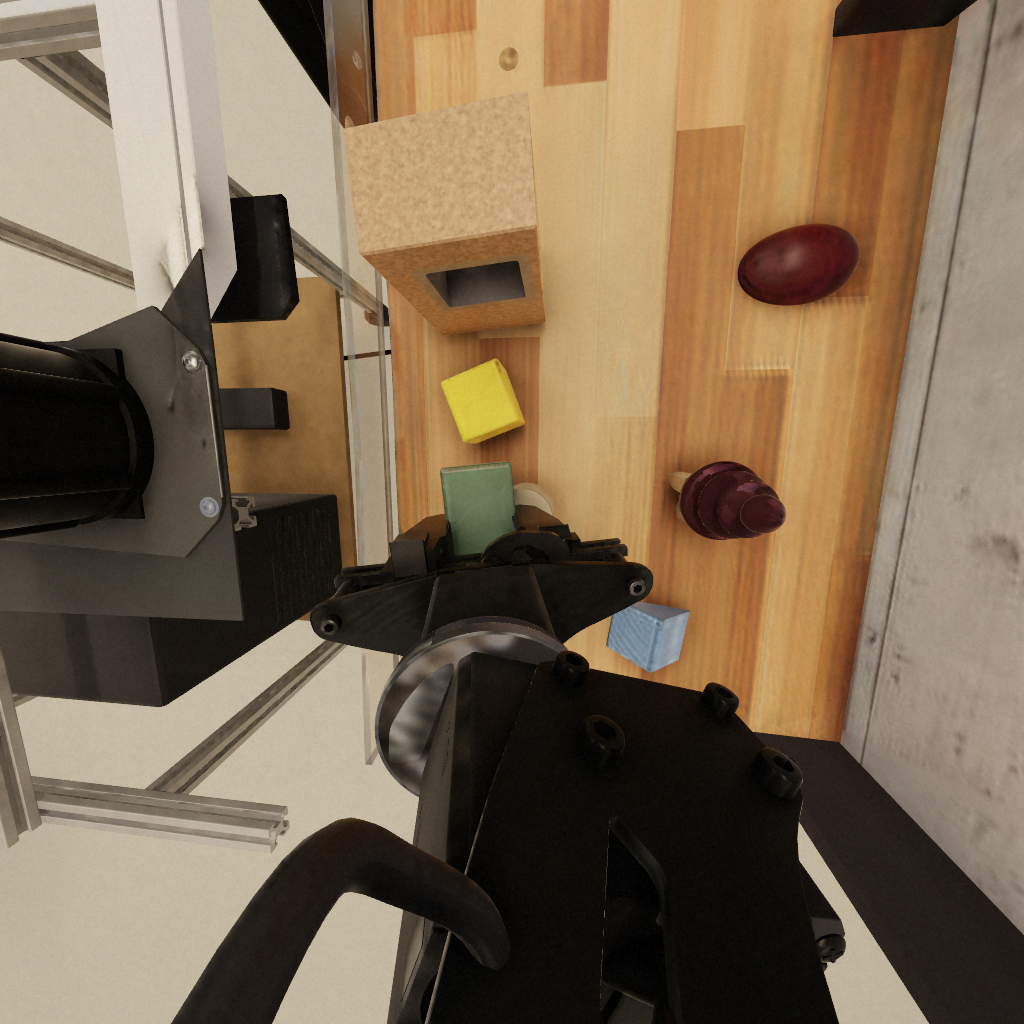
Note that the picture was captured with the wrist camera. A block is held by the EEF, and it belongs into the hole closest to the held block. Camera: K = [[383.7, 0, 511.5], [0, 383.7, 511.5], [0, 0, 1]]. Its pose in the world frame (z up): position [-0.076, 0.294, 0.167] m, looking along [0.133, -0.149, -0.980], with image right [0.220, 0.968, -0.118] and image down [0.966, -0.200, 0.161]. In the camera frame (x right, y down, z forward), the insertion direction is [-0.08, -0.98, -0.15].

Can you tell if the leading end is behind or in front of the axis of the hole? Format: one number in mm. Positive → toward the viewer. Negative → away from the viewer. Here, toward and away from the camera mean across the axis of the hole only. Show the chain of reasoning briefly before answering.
Leading end at [476, 464], hole at [479, 286]
Gap along the axis ≈ 66.5 mm
Pushed straight in, it lands at [461, 305]
Its miss has a component of 17.4 px away from the viewer
Scale that way ≈ 1.03 px/mm
Offset = 17.4 / 1.03 = 16.9 mm
=> -16.9
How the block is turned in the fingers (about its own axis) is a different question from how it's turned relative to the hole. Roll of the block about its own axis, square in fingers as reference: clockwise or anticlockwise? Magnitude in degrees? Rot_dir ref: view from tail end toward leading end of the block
Anticlockwise, 2°
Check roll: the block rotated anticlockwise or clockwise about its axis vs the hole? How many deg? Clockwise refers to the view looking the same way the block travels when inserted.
Clockwise, 9°
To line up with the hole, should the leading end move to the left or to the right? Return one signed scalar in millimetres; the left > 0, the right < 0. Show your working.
Leading end at [476, 464], hole at [479, 286]
Gap along the axis ≈ 66.5 mm
Pushed straight in, it lands at [461, 305]
Its miss has a component of 19.9 px to the left
Scale that way ≈ 2.52 px/mm
Offset = 19.9 / 2.52 = 7.9 mm
=> -7.9
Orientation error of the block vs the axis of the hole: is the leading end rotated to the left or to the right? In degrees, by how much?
0°
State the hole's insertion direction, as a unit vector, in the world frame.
[-0.99, 0.14, 0.00]
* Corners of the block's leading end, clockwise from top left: [438, 468], [447, 466], [508, 460], [511, 461]
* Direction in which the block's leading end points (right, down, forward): [-0.09, -0.99, -0.14]
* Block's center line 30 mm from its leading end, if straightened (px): [483, 530]
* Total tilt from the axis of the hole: 1°
